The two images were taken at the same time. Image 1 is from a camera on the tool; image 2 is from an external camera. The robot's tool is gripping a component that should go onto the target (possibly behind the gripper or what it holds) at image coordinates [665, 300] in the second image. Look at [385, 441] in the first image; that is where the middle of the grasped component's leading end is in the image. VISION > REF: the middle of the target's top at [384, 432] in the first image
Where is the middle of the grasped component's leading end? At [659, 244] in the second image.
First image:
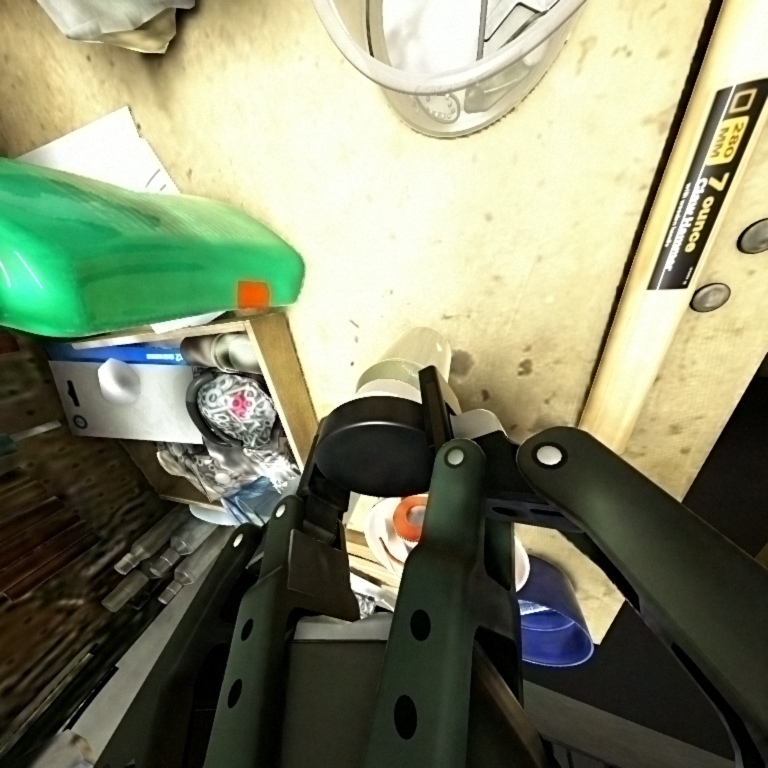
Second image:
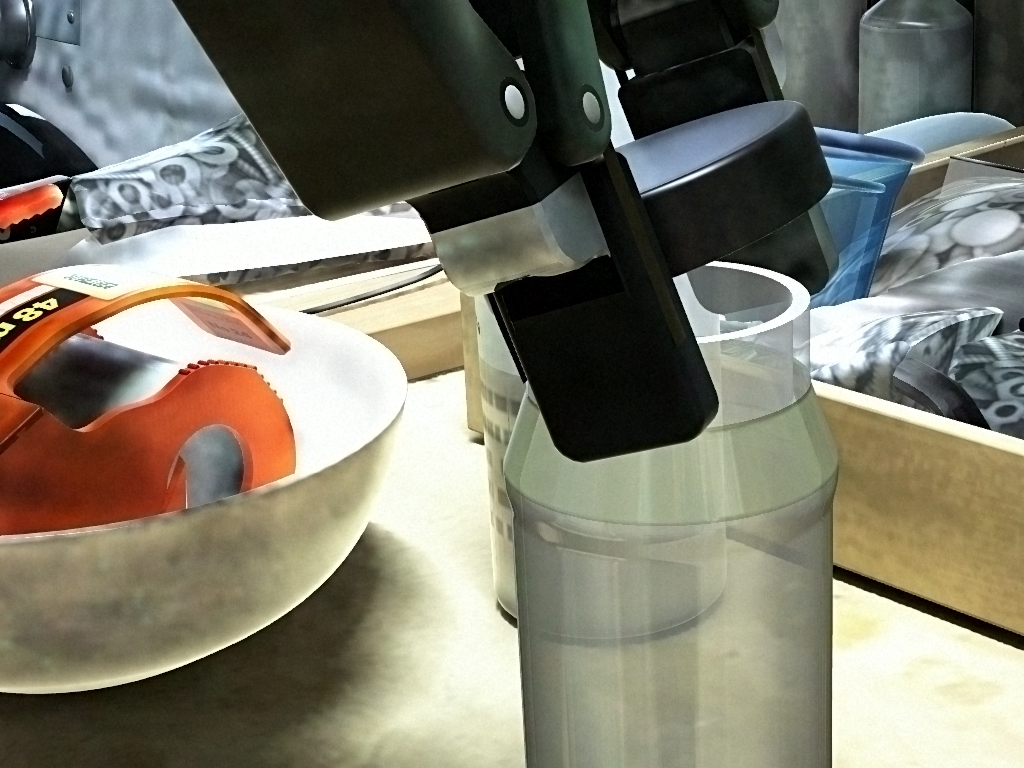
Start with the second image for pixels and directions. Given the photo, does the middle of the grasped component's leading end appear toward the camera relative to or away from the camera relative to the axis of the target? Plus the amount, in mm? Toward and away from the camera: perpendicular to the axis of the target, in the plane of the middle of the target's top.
5 mm toward

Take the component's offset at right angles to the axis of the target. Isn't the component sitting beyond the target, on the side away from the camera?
No

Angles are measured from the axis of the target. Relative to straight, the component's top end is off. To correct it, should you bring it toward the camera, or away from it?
toward

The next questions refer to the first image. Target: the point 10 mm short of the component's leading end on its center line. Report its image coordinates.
[383, 464]

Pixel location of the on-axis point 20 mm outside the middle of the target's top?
[368, 465]

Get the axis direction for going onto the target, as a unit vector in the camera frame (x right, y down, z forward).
[0.29, -0.43, 0.86]

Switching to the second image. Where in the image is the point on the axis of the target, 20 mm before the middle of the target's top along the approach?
[661, 160]

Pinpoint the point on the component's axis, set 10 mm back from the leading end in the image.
[633, 177]

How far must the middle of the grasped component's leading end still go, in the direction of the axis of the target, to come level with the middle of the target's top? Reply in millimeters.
9 mm

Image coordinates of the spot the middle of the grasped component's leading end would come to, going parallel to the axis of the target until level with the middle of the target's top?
[661, 309]

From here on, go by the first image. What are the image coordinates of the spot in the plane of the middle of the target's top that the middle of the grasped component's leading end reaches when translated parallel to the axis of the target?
[391, 427]

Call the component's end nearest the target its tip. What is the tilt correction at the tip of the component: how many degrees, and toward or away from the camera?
10° away from the camera

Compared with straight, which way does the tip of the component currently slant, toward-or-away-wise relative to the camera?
Toward the camera
